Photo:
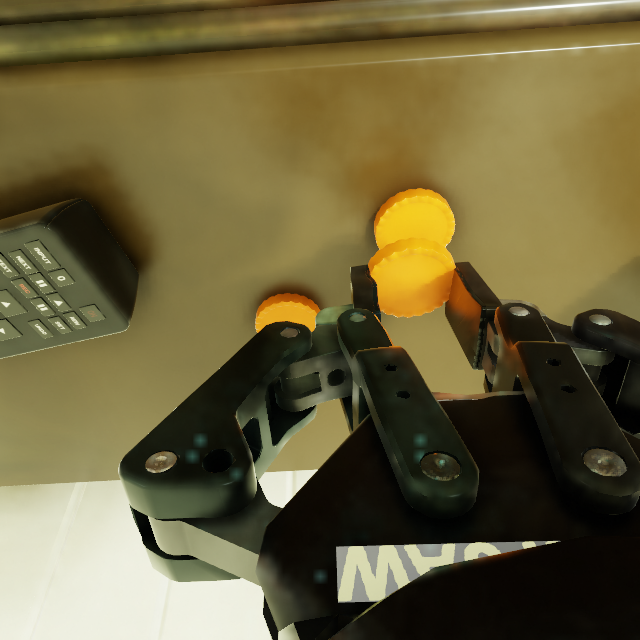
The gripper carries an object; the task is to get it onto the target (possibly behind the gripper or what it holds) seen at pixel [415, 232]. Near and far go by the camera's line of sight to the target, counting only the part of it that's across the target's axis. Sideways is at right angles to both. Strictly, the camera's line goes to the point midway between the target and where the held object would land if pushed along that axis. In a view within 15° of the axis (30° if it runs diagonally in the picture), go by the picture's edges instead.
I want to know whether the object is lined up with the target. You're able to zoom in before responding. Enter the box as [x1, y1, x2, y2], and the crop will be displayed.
[290, 120, 510, 340]
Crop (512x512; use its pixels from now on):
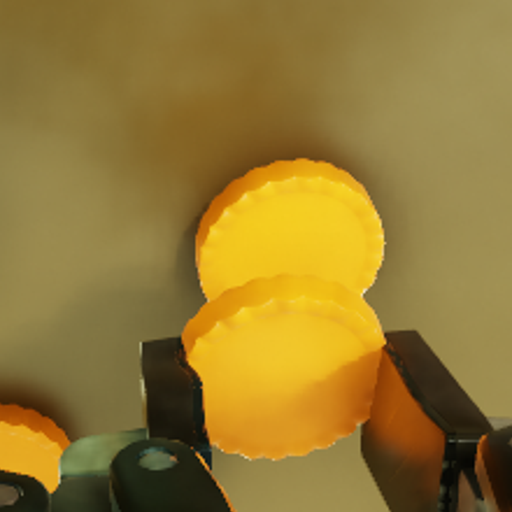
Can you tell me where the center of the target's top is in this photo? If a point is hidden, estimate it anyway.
[291, 261]
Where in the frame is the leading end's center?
[276, 357]
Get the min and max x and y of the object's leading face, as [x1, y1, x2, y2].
[173, 271, 381, 432]
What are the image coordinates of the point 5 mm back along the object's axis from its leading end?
[281, 378]
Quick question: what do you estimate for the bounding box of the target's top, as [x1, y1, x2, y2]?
[200, 177, 384, 335]
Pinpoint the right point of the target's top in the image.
[384, 231]
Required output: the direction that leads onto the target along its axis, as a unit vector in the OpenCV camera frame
[-0.03, -0.69, 0.72]
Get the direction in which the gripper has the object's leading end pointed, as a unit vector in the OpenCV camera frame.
[0.00, -0.71, 0.70]
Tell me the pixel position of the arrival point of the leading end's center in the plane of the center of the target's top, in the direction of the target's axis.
[250, 260]
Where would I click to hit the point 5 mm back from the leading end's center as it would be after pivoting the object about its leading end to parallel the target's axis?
[282, 377]
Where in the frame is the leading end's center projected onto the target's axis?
[321, 358]
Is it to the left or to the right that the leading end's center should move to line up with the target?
Right
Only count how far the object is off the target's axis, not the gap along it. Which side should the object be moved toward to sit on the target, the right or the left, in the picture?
right
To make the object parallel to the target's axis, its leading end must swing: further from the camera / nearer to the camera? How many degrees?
Further, 1 deg
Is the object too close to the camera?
Yes.
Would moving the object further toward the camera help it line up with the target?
No
